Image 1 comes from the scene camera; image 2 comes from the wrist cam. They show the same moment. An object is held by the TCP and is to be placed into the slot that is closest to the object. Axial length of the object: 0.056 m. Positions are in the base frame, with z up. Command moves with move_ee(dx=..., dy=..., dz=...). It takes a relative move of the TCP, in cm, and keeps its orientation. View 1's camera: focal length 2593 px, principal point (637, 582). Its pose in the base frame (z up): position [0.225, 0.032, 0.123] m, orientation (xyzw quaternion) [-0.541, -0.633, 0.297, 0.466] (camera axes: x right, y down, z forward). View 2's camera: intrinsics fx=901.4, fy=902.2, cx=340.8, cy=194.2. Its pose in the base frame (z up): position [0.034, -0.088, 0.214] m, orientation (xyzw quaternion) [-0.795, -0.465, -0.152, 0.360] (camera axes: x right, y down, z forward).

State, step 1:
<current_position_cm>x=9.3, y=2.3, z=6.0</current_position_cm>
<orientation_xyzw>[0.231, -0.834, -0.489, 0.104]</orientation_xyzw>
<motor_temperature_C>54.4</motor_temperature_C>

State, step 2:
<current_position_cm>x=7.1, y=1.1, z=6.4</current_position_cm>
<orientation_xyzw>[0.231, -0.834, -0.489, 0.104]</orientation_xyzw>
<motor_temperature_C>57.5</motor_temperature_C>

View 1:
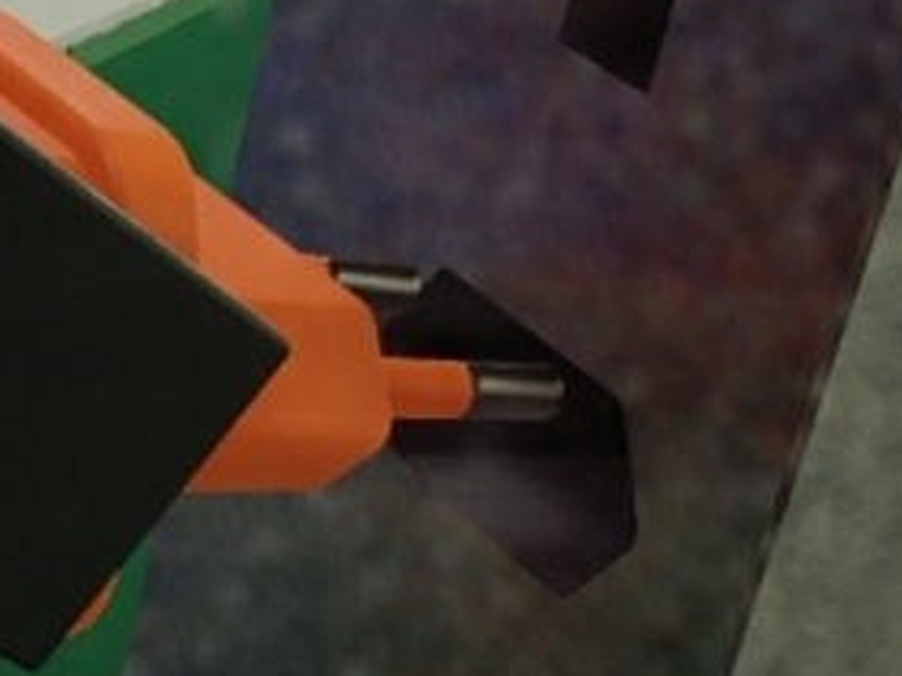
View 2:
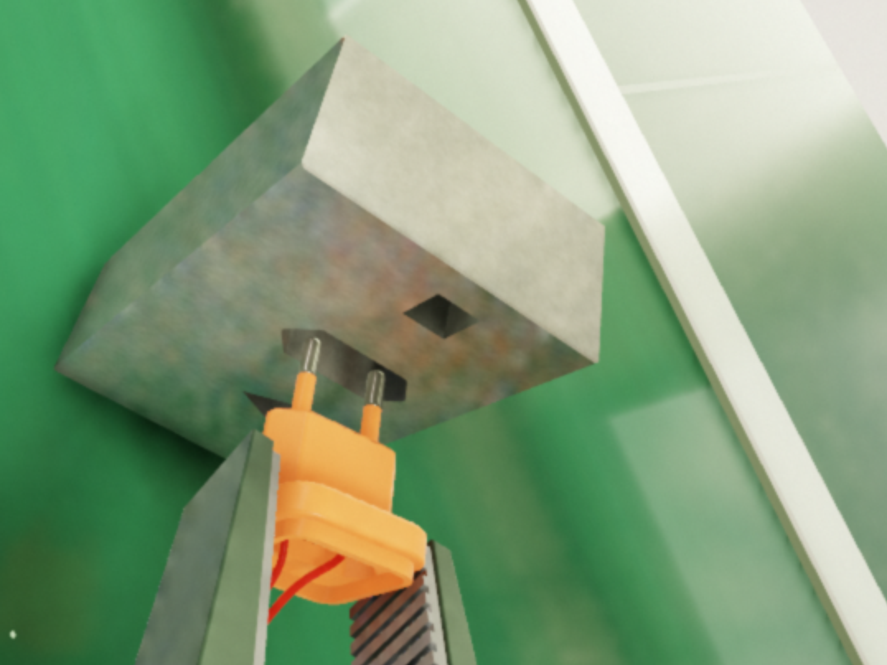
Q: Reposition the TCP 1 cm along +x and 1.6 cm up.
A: move_ee(dx=1.0, dy=0.0, dz=1.6)

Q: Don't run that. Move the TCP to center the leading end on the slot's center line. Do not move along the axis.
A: move_ee(dx=0.3, dy=0.2, dz=-0.6)
